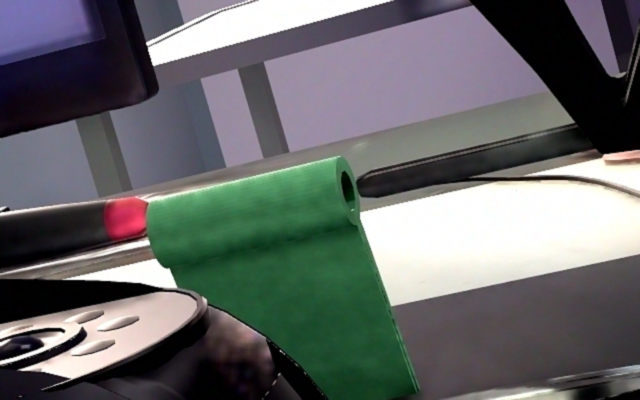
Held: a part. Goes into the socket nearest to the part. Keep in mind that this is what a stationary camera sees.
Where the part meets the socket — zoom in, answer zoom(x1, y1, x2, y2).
zoom(320, 130, 450, 260)
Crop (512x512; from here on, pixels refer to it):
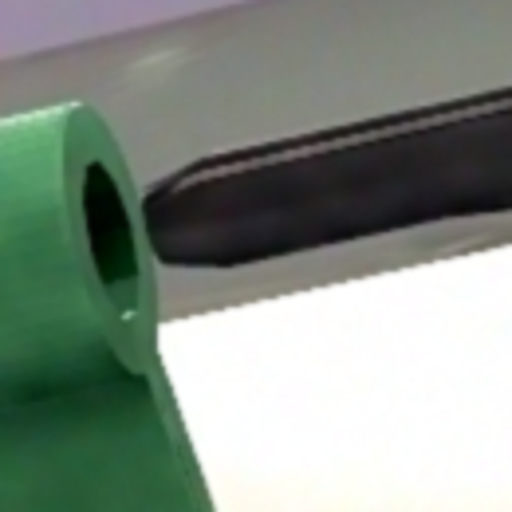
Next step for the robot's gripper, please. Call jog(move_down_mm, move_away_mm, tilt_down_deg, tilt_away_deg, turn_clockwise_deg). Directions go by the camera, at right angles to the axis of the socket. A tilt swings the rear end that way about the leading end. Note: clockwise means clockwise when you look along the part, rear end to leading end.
jog(0.3, 3.5, 0, 0, 0)
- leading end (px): [156, 224]
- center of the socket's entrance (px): [111, 239]
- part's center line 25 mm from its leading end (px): [491, 148]
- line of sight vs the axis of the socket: 74°
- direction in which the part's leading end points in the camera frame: [-0.93, 0.21, 0.29]
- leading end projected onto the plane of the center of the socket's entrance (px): [97, 238]
